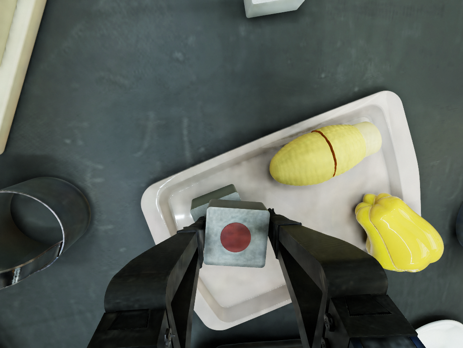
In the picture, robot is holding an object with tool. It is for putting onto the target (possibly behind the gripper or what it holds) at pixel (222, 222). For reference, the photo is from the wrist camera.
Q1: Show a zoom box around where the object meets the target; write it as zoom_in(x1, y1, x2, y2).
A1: zoom_in(170, 170, 300, 300)
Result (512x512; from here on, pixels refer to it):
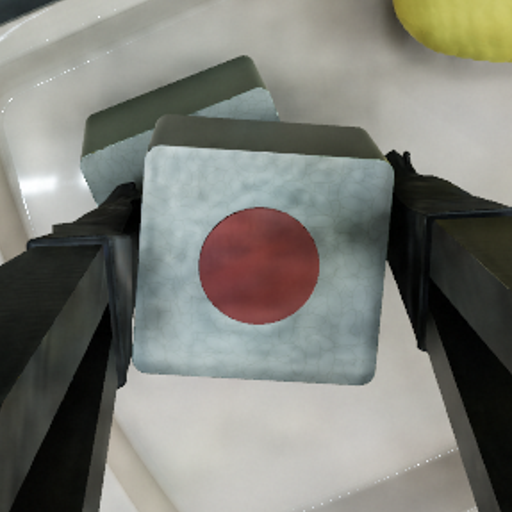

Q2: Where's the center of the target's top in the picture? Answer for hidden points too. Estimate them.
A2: (206, 207)

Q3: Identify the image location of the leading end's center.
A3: (255, 218)

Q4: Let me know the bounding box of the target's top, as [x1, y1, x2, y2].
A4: [74, 84, 330, 324]

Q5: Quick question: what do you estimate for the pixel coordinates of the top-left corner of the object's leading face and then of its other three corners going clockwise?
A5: (156, 112), (370, 126), (352, 321), (143, 309)

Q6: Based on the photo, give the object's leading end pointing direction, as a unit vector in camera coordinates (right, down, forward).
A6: [-0.03, -0.11, 0.99]

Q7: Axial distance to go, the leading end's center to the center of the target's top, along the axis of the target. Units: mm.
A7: 8 mm

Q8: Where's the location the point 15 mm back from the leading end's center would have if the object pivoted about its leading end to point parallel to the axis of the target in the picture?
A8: (269, 262)

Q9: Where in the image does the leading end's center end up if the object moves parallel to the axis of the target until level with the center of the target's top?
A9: (249, 199)

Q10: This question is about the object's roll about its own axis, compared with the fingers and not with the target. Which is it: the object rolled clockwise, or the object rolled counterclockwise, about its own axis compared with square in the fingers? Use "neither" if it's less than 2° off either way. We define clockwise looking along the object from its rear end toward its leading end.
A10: clockwise

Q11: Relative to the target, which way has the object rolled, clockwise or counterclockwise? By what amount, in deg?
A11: 25° clockwise

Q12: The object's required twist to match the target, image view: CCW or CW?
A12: CCW

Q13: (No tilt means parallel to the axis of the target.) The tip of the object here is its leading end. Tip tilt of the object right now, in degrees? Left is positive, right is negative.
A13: -4°

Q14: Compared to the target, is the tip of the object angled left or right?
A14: Right.

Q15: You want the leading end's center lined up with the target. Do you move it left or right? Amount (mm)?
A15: 8 mm left

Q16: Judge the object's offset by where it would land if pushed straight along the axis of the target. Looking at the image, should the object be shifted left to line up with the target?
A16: Yes

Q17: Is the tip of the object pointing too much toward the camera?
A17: No

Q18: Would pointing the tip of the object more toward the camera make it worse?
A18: No

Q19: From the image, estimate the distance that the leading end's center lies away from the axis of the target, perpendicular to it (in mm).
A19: 8
